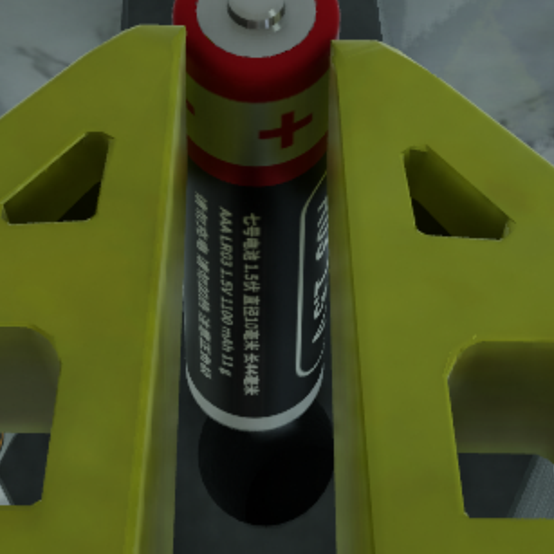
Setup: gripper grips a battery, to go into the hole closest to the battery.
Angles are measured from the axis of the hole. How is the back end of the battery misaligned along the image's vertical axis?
Tilted up
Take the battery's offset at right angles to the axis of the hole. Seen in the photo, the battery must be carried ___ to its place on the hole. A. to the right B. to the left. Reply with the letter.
B
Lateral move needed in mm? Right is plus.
-3 mm
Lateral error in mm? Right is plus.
3 mm
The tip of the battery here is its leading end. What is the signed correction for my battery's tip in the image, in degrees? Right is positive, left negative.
8.4°
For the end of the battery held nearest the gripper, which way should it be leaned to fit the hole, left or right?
left
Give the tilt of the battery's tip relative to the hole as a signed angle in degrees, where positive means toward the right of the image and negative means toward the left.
-8.4°
